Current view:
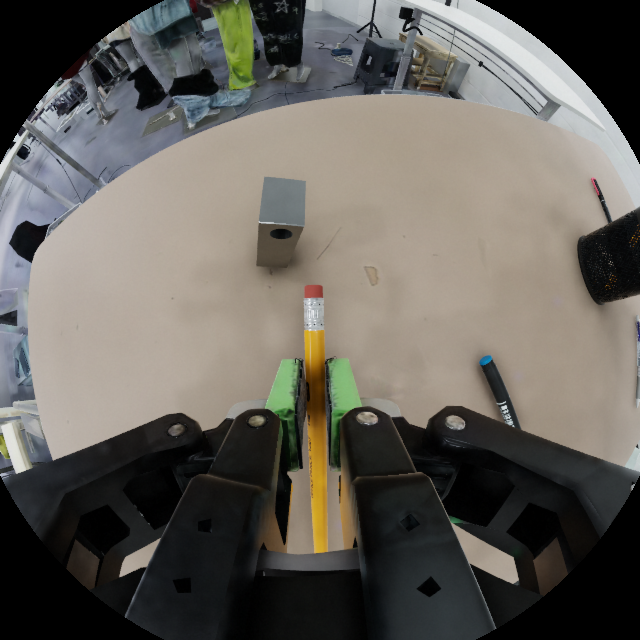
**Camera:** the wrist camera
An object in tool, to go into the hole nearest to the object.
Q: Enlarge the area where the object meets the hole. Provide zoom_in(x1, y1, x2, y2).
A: zoom_in(180, 150, 410, 380)
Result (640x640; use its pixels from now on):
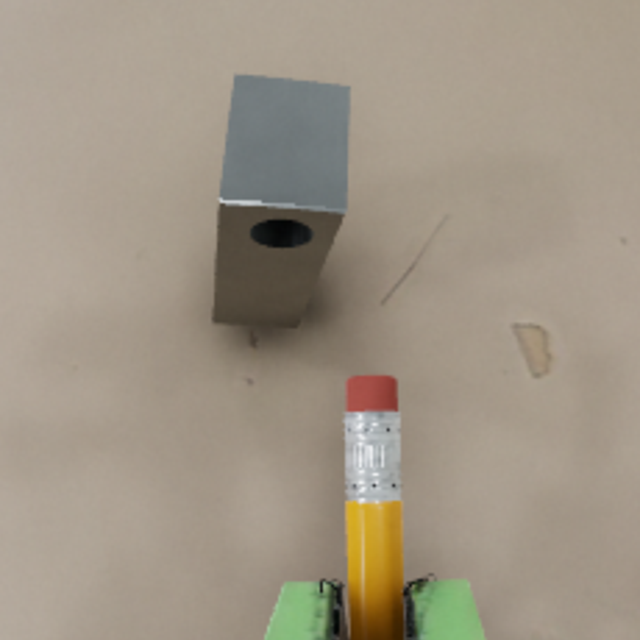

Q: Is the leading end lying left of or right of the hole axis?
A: right

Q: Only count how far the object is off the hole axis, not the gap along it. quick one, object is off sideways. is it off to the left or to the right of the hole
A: to the right

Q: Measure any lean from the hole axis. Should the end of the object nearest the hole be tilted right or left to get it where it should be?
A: right

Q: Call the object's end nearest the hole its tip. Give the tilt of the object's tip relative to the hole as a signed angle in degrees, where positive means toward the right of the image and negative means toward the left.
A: -2°

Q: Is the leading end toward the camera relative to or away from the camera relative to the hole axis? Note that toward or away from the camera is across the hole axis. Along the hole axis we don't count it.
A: toward

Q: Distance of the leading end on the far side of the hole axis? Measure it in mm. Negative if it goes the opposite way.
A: -7.0

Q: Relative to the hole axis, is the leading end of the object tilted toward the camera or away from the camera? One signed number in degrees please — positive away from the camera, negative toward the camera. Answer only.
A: -9

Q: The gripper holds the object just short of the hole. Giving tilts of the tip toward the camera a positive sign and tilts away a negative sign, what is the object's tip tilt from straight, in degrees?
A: +9°
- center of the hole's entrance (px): [281, 234]
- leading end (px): [371, 377]
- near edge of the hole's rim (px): [280, 219]
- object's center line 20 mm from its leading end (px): [374, 524]
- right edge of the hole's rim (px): [313, 234]
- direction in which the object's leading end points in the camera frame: [-0.02, -1.00, -0.03]
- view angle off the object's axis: 83 degrees
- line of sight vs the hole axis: 63 degrees
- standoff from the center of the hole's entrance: 25.0 mm
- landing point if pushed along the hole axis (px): [372, 214]
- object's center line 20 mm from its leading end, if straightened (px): [371, 525]
